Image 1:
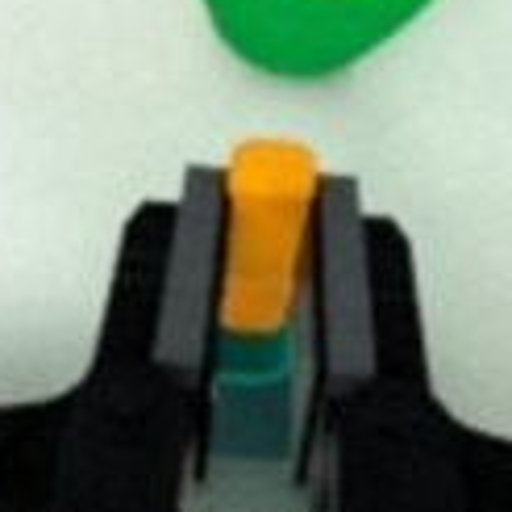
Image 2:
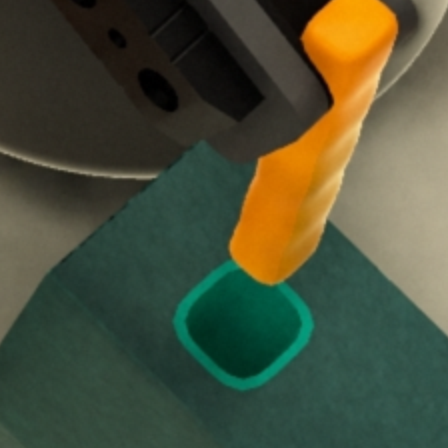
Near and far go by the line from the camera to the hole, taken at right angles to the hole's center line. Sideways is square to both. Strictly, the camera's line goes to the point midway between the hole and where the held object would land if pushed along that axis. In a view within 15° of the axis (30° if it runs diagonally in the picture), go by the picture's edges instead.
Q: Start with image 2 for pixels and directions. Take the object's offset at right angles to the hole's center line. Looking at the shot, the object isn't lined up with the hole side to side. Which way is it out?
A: Left

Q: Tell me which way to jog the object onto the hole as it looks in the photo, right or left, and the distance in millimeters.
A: Right, 2.9 millimeters

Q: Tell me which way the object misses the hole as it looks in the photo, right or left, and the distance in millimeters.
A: Left, 2.9 millimeters

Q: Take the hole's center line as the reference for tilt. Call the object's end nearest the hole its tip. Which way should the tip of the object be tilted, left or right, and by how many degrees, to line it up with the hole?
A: Left, 9 degrees
